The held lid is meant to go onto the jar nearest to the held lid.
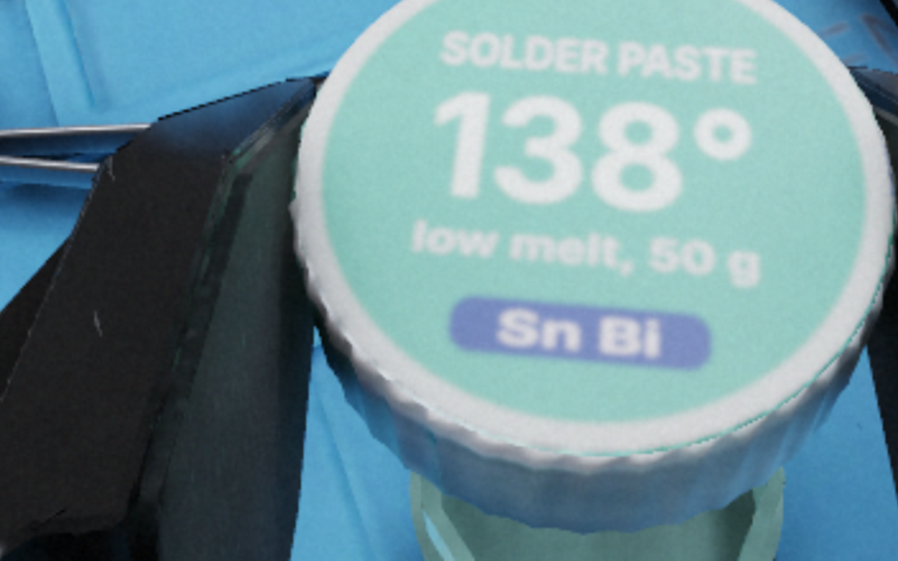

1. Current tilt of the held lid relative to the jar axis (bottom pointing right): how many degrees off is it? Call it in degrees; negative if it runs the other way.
0
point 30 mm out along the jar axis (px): (613, 300)

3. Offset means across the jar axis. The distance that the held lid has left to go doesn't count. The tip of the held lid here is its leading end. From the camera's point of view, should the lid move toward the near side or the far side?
Toward the near side.

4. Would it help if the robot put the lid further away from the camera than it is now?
No

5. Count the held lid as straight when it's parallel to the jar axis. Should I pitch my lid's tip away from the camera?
Yes.
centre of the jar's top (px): (598, 446)
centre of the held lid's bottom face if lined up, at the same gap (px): (615, 284)
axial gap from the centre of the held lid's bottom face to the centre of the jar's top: 33 mm
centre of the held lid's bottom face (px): (584, 260)
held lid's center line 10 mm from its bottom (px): (589, 184)
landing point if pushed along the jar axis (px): (574, 425)
